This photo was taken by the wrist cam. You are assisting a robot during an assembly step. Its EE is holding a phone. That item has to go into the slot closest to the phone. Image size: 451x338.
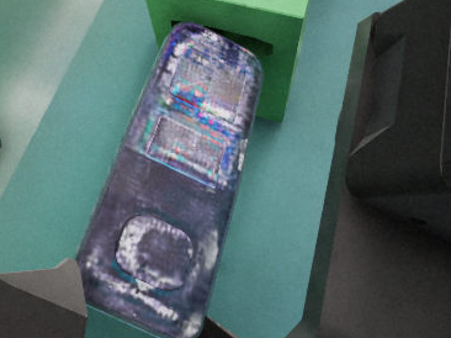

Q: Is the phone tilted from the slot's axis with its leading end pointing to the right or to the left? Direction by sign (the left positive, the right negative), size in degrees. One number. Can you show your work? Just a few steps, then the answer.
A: Leading end at (219, 40)
50 mm back along its center line: (187, 136)
If it were straight, that would be at (183, 140)
The difference has a component of 3.4 px to the right
At about 2.52 px/mm, that's 3.4 / 2.52 = 1.3 mm
Its rear end leans asin(1.3 / 50) = 1° that way, so its leading end points to the left
So: 1
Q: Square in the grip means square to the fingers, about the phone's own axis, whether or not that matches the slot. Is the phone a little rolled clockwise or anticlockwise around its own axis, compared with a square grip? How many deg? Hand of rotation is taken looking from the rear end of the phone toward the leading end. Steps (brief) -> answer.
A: Across its leading end, its midline runs from (185, 23) to (252, 56)
Square in the fingers, that would run from (185, 23) to (252, 56)
So it's rolled about 0°
So: 0 degrees
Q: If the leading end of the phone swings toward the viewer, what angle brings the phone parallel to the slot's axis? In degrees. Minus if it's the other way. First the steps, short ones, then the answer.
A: If it were straight, the phone would be seen about 60° from end-on
It's seen about 54° from end-on
Its rear end leans 60 - 54 = 6° toward the viewer, so its leading end points away from the viewer
So: 6
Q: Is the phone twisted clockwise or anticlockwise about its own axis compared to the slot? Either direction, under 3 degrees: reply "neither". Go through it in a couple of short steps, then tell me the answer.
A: Across its leading end, its midline runs from (185, 23) to (252, 56)
Matched to the slot, that would run from (183, 32) to (257, 47)
So it's rolled about 26° clockwise
So: clockwise
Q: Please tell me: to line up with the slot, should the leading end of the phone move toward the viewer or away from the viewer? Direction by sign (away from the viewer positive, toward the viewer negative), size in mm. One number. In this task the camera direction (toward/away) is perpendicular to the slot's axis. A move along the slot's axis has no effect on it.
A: 0.5
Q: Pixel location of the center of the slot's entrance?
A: (220, 37)
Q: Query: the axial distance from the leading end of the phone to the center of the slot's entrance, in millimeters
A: 1.6 mm
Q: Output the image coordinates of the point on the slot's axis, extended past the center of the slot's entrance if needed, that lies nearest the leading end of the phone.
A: (219, 40)
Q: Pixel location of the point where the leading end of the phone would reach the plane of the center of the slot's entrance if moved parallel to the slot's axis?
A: (220, 37)
